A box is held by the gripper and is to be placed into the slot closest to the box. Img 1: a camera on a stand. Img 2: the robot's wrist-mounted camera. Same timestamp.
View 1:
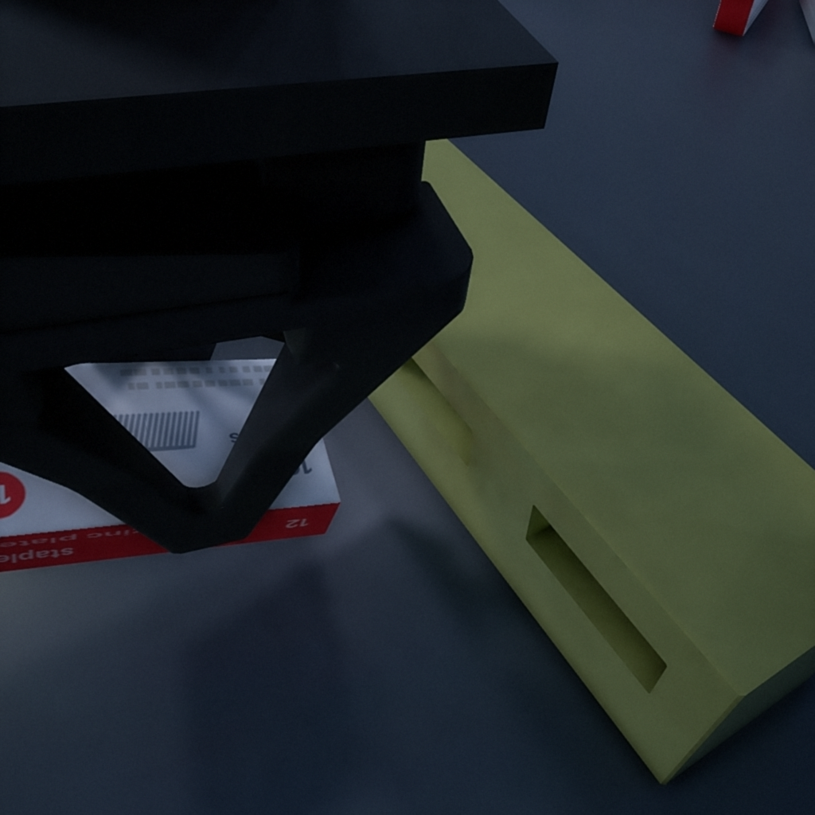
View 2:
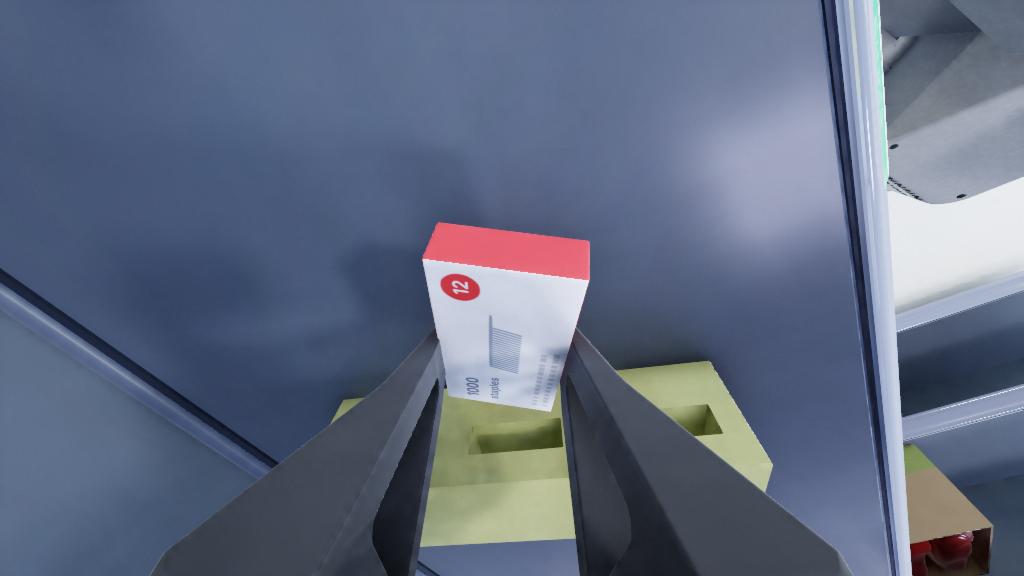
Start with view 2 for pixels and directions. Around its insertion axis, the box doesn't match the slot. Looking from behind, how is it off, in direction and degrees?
Clockwise by 7°
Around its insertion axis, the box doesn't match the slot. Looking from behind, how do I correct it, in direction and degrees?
Counter-clockwise by 7°
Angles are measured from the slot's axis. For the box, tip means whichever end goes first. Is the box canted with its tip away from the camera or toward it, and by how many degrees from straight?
Tip away from the camera, 20°
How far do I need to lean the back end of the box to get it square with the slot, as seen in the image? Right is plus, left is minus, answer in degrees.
-8°
